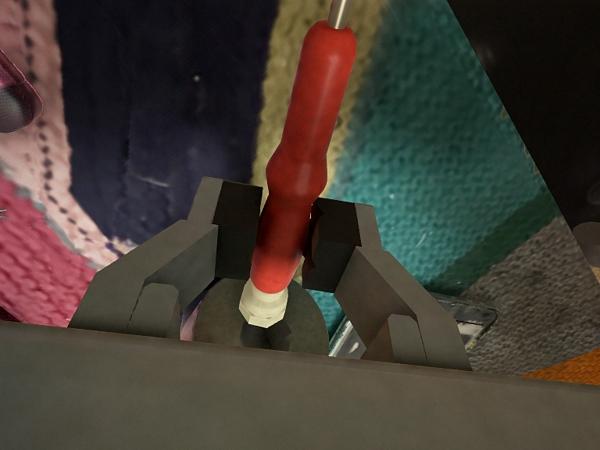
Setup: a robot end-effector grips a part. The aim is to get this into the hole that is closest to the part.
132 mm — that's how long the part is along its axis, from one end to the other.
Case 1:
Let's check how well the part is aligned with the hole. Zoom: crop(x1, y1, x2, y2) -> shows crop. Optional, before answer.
crop(200, 200, 410, 410)
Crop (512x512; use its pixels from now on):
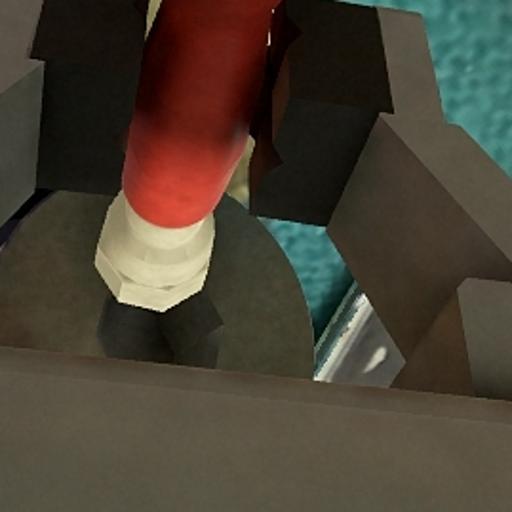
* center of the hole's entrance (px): (162, 329)
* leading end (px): (151, 259)
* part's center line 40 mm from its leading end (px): (199, 78)
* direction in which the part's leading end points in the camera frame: [-0.20, 0.64, 0.74]
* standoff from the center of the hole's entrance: 4 mm
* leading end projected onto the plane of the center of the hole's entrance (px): (142, 268)
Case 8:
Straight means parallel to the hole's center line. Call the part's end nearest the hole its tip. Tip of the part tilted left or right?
Right
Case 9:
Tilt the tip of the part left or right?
Left
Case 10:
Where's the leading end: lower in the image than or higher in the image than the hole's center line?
higher
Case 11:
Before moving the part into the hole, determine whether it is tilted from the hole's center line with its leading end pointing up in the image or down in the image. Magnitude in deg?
down, 9°
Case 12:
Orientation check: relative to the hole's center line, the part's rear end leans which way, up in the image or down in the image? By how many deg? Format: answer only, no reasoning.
up, 9°
